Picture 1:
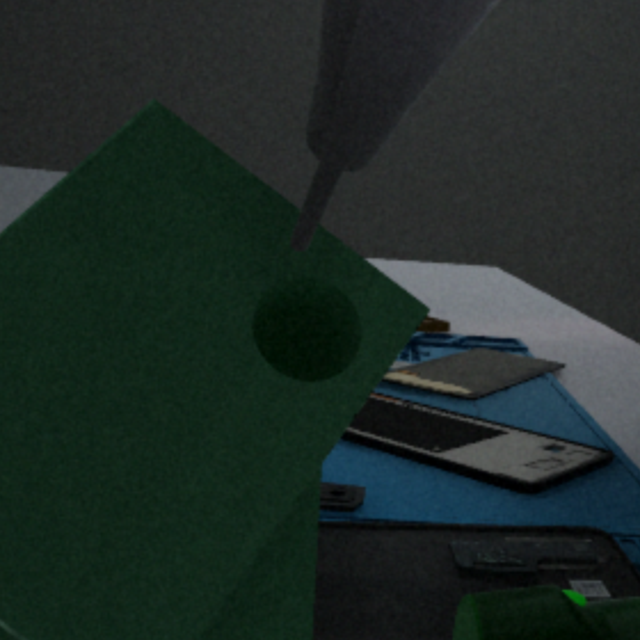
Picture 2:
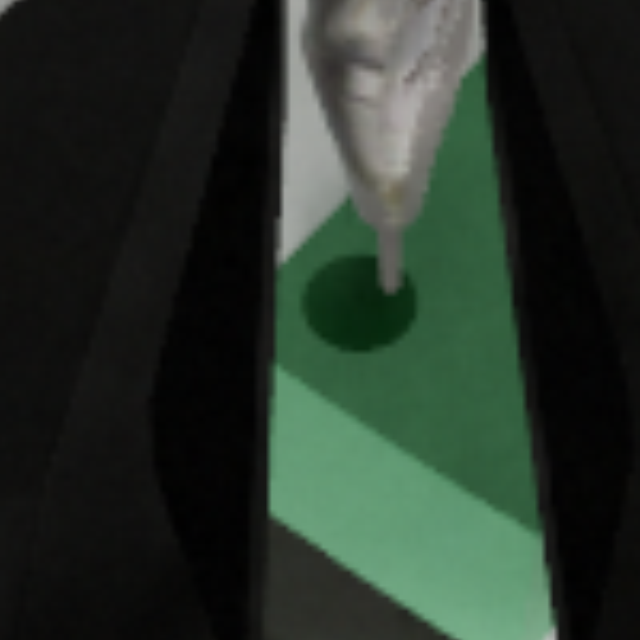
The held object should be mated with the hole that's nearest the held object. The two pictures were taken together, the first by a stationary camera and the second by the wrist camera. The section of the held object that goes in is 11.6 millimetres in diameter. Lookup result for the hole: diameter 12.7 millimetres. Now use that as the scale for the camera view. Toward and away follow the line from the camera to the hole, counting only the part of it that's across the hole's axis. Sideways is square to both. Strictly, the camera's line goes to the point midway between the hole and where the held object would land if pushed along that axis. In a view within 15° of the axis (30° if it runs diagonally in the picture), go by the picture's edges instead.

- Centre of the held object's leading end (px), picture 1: [299, 243]
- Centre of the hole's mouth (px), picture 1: [308, 328]
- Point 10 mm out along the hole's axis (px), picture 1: [330, 293]
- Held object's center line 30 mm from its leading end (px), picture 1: [383, 41]
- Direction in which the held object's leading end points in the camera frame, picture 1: [-0.32, 0.45, 0.83]
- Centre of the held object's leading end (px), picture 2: [390, 283]
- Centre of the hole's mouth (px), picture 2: [360, 302]
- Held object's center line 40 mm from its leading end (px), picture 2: [384, 73]
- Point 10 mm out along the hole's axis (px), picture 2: [356, 257]
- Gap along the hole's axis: 12.1 mm
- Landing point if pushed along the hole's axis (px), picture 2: [393, 337]
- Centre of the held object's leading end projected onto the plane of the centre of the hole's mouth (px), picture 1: [275, 290]
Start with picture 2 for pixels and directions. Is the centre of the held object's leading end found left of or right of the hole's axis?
Right
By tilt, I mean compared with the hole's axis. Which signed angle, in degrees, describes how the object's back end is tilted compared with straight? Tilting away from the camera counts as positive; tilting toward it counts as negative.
-4°
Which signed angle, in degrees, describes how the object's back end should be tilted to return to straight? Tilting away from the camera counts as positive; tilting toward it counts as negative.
+4°
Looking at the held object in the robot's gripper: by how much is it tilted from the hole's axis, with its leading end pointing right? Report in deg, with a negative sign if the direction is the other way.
0
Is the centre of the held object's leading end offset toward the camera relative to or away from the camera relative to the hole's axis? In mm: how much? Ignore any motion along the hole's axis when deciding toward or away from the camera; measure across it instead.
Toward, 4.7 mm
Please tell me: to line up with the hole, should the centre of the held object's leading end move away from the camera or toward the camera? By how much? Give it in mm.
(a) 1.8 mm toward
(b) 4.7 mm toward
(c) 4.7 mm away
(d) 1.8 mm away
c
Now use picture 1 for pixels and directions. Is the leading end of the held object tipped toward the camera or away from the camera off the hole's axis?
Toward
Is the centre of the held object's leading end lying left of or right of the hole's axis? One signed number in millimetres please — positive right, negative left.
-5.3
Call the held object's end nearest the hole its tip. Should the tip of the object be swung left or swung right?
It should be swung left.
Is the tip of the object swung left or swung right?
It's swung right.
